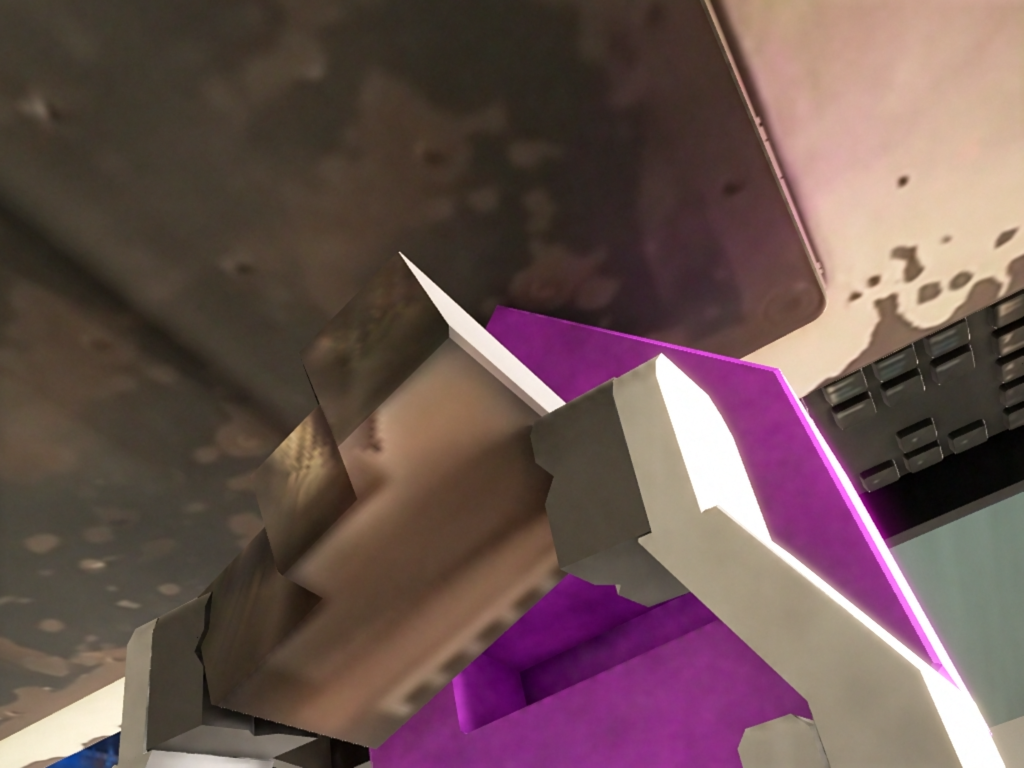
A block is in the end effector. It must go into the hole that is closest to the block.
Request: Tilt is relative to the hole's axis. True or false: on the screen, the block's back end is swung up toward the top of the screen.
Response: False
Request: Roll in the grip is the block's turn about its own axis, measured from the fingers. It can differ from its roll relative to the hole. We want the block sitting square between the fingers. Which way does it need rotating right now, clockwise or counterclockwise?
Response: It needs rotating clockwise, by 21.3°.
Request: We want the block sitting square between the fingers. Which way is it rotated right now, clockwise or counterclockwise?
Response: Right now it's rotated counterclockwise, by 21.3°.
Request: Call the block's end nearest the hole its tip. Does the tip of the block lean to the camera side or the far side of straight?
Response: It leans to the camera side, by 2.9°.
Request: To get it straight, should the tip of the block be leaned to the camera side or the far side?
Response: Lean it 2.9° to the far side.
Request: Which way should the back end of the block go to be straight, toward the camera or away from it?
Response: Toward the camera, by 2.9°.
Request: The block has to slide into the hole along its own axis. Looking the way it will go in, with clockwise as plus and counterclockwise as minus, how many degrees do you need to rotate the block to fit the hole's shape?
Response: +15.8°
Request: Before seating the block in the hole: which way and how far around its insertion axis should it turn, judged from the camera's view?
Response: clockwise 15.8°
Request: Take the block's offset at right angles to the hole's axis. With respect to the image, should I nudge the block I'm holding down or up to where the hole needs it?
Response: up
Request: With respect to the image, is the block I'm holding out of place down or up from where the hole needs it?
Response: down
